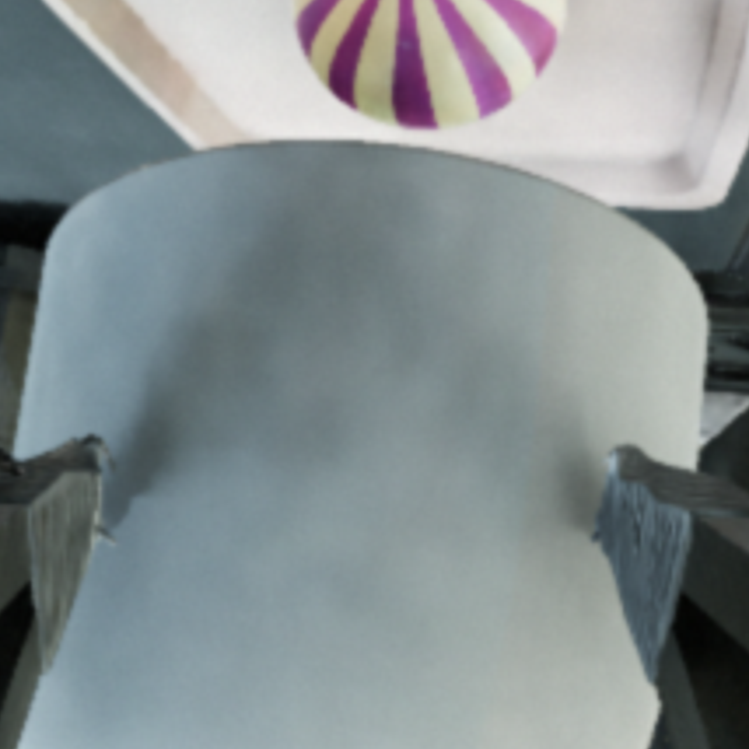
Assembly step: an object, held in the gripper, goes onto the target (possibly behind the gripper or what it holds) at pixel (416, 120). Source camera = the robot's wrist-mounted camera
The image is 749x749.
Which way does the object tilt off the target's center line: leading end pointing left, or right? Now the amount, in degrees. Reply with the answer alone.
Left, 0.3°
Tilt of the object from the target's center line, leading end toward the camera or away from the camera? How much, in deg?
Away, 15.2°
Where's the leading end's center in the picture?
(373, 322)
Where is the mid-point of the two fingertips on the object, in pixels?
(356, 473)
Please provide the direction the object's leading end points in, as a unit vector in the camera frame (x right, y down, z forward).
[0.14, -0.89, 0.43]
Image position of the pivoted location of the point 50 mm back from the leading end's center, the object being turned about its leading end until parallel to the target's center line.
(340, 587)
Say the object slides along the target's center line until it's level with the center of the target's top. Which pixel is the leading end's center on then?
(396, 118)
